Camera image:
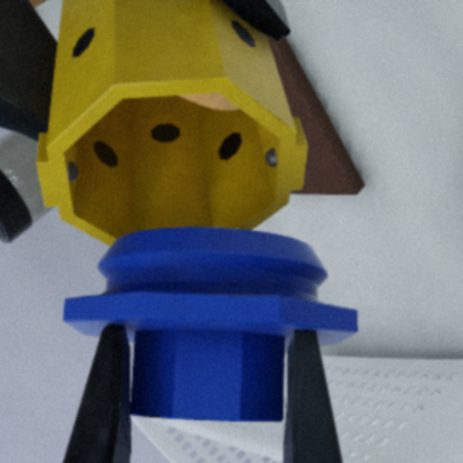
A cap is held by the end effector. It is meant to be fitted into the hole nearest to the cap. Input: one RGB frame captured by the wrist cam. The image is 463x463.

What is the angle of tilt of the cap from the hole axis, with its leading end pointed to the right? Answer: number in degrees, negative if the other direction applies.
9.6

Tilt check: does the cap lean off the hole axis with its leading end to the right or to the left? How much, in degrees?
9.6° right

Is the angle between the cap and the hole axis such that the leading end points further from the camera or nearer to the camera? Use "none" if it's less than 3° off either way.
nearer

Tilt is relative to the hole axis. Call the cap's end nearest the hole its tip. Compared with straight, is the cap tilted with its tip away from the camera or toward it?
It's tilted with its tip toward the camera.

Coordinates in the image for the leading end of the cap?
x=213, y=251

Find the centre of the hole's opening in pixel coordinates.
x=174, y=179

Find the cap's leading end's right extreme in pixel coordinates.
x=318, y=253

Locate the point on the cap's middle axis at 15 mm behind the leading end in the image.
x=210, y=337

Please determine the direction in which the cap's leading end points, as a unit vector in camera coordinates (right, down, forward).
[0.04, -0.88, 0.48]

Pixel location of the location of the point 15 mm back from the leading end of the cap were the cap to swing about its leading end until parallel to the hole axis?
x=224, y=322

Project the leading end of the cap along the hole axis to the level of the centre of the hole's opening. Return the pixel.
x=202, y=176

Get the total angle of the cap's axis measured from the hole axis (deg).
29.0
